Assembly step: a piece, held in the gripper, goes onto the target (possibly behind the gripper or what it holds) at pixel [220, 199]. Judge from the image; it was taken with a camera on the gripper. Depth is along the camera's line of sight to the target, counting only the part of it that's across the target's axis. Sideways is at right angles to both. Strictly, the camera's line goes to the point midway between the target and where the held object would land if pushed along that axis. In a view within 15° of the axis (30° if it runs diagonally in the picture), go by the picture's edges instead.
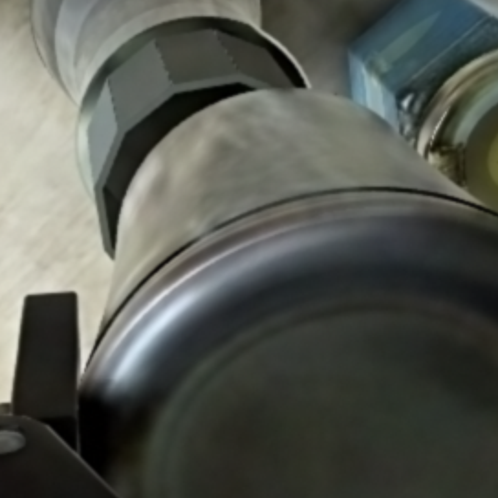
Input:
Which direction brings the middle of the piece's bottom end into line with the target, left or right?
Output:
Left

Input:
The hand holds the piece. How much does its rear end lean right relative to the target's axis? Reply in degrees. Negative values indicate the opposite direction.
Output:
-3

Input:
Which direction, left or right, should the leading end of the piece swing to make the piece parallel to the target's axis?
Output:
Left

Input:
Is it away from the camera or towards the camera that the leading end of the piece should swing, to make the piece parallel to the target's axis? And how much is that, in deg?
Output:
4° away

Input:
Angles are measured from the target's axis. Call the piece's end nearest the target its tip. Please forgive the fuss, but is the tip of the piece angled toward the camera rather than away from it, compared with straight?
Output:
Yes

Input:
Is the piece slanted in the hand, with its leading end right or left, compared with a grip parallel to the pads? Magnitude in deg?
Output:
0°

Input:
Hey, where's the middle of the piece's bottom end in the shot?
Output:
[272, 234]

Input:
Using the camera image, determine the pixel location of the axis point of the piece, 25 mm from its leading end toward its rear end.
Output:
[299, 314]

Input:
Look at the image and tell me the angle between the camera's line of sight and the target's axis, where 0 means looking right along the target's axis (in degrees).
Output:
21

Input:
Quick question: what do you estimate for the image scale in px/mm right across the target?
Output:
6.0

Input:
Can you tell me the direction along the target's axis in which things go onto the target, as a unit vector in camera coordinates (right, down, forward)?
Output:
[-0.03, -0.45, 0.89]

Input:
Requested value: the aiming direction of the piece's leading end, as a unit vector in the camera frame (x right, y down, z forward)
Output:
[-0.01, -0.53, 0.84]

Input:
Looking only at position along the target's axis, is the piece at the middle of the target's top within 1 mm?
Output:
No

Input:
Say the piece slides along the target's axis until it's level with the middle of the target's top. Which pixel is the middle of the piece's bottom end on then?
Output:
[253, 196]

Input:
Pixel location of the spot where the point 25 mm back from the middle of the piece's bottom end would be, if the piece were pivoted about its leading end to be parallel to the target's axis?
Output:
[303, 299]

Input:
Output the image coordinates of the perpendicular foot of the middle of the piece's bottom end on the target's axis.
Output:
[235, 238]
